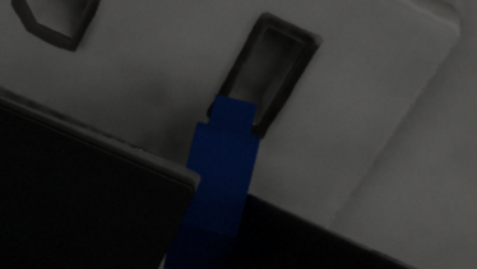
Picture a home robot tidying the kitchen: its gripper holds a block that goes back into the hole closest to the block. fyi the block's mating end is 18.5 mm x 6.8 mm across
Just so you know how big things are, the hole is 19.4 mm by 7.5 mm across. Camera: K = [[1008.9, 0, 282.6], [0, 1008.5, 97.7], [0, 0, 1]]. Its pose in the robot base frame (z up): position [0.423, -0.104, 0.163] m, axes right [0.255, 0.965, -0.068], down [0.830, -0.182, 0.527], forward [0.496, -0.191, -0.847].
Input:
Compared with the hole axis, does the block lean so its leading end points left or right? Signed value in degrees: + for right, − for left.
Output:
+1.3
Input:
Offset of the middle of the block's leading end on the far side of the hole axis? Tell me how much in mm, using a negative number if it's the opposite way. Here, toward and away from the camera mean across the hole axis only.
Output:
+6.5
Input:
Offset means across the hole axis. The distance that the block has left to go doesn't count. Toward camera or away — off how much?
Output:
6.5 mm away from the camera.
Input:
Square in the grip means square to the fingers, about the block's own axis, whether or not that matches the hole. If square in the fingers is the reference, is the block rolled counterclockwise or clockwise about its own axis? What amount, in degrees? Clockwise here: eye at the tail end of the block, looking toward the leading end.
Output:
counterclockwise, 12.7°
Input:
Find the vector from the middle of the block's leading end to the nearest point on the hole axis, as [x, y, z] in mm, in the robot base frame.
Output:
[-4.2, 6.4, 0.0]
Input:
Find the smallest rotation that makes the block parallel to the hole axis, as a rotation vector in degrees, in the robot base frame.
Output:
[-3, -3, 0]
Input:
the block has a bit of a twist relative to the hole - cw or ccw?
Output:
ccw
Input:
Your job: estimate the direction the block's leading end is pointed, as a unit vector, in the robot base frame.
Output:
[-0.06, 0.05, -1.00]
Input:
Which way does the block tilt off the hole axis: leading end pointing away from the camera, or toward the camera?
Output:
toward
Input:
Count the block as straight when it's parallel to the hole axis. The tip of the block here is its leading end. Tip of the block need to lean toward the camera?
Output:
No
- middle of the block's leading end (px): (226, 142)
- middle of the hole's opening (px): (262, 79)
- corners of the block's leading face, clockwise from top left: (215, 94), (257, 104), (235, 187), (196, 178)
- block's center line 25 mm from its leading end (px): (200, 248)
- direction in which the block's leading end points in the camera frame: [0.10, -0.58, 0.81]
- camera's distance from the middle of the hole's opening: 17.4 cm
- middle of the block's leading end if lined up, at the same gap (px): (256, 114)
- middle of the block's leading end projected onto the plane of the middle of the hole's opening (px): (233, 106)
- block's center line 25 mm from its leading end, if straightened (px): (206, 239)
